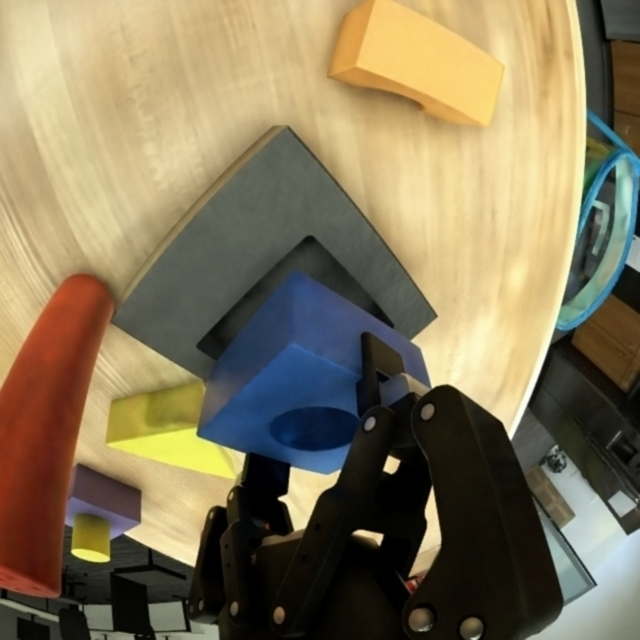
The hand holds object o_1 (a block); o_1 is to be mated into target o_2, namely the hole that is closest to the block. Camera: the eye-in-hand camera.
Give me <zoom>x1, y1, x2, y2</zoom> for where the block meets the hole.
<zoom>100, 170, 440, 510</zoom>
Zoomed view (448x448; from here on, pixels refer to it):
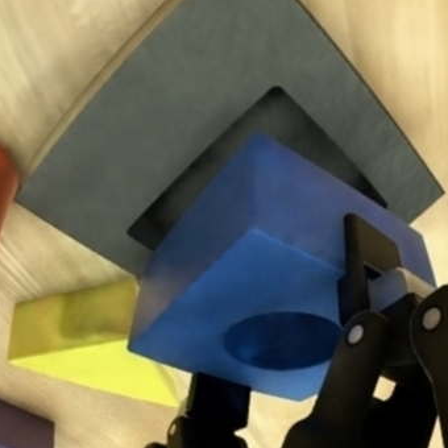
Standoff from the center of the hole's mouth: 19.9 mm
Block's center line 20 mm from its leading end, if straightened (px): (298, 290)

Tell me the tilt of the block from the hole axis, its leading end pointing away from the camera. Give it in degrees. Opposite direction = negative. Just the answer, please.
-4

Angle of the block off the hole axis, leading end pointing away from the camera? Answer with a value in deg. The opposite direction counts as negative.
-4
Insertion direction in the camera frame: [-0.29, -0.54, 0.79]
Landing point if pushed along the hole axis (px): (268, 220)
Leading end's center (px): (281, 252)
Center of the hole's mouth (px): (267, 219)

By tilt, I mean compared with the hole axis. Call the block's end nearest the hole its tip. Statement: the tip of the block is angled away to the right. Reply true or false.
true

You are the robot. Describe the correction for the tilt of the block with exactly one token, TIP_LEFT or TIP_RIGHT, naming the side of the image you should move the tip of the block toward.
TIP_LEFT
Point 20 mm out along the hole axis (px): (280, 251)

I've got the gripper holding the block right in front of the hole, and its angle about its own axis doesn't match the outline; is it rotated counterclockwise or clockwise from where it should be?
It's rotated 13° counterclockwise from where it should be.
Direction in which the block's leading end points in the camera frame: [-0.03, -0.67, 0.74]

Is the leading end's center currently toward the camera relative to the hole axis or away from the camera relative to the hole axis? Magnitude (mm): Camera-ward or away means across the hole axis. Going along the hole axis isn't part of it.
0.6 mm away
